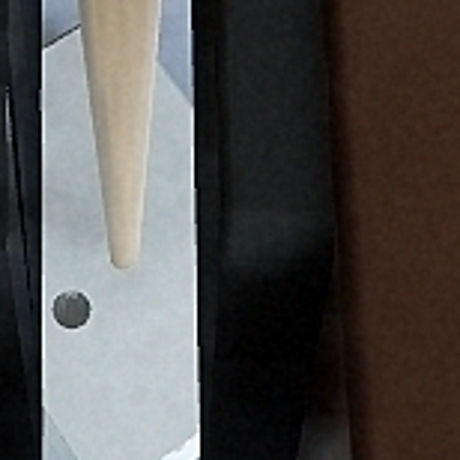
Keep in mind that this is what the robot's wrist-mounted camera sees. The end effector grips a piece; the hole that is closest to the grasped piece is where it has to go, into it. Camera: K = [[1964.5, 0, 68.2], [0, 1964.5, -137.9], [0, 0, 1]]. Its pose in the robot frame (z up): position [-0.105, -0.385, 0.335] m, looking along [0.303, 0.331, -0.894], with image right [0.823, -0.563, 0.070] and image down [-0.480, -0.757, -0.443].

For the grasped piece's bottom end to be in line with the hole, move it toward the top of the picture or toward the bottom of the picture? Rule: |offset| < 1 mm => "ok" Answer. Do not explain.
down
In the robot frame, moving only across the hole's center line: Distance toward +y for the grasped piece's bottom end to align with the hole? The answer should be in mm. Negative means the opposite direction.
-1.2
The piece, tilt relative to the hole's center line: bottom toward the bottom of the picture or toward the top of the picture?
up
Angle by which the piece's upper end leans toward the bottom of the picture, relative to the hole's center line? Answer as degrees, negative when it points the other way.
+6
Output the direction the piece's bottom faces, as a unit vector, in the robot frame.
[0.14, 0.03, -0.99]
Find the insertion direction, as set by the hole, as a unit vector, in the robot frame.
[0.00, 0.00, -1.00]
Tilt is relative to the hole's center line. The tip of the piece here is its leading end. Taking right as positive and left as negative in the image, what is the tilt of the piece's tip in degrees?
6°
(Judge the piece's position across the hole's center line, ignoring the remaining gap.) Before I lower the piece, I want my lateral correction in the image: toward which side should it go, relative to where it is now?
The left.
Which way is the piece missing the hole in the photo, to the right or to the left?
It's missing it to the right.
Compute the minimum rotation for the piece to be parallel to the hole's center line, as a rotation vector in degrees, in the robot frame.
[-2, 8, 0]
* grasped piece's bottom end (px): (124, 257)
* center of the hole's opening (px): (71, 309)
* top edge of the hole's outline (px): (71, 290)
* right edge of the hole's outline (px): (91, 310)
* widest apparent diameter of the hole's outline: 40 px
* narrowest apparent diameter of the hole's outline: 38 px
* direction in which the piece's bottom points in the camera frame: [0.03, 0.35, 0.94]
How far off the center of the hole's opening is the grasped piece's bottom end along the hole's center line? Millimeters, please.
Unclear from nearly end-on: about 0 to 9 mm. A look from the side would settle it.
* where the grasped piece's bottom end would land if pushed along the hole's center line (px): (120, 267)
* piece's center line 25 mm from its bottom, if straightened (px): (141, 211)
